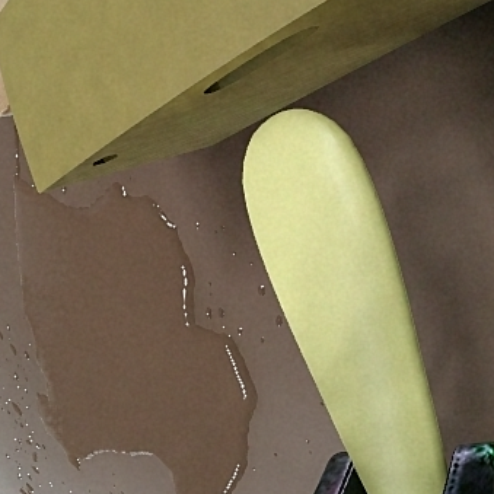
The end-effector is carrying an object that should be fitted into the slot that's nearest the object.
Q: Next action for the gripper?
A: Tilt the object's rear end 5° right and 8° to the far side, pivoting on its leading end. Move the object 2.7 mm to the near side. Then guide it straight in.
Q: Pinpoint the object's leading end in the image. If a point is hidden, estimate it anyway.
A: [277, 114]
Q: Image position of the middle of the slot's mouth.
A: [257, 62]
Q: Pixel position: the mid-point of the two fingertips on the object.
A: [418, 472]
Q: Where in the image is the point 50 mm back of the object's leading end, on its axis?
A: [375, 406]
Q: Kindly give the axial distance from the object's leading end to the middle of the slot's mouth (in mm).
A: 8.6 mm
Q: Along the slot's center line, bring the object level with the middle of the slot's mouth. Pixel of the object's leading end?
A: [256, 66]
